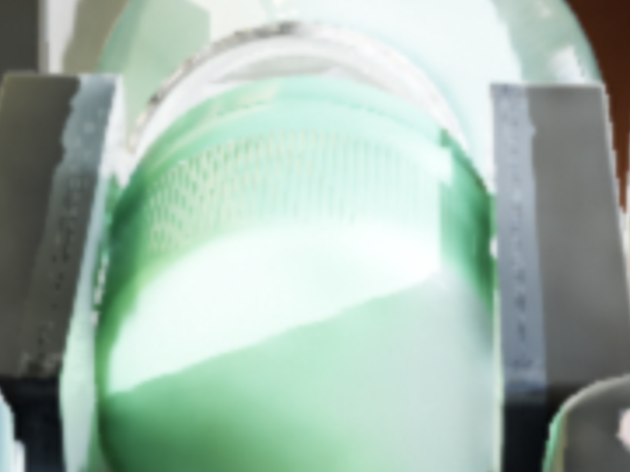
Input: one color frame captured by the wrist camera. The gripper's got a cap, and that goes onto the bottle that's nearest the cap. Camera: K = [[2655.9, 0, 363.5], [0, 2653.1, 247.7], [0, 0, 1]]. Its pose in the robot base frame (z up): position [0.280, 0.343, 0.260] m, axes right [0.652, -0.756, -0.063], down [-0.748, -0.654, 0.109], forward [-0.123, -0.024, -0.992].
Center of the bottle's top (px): (274, 223)
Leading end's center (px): (307, 244)
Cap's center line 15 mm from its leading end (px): (298, 373)
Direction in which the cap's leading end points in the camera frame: [0.02, -0.52, 0.86]

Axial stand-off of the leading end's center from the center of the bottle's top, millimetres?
Hard to tell from nearly end-on: about 2 to 21 mm. A look from the side would settle it.
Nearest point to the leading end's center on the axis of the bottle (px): (264, 234)
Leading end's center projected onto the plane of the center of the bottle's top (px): (315, 233)

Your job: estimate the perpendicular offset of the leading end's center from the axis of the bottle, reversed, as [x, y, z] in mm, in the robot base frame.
[-1.3, 2.5, 0.0]

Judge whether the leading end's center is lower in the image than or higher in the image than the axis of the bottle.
Lower

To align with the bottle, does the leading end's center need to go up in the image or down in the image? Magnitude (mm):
Up, 0.6 mm

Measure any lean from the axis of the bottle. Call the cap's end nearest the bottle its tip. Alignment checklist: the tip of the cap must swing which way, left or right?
right

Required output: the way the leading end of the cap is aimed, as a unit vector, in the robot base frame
[0.29, 0.31, -0.91]

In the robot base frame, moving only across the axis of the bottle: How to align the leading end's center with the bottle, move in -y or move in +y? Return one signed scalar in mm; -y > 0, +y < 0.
-2.5

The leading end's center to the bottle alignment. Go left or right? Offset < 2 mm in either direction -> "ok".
Left

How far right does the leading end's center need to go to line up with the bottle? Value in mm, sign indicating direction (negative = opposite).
-2.8

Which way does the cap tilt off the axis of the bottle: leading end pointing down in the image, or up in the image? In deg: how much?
Up, 25°

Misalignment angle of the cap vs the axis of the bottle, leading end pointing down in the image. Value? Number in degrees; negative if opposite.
-25
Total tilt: 25°
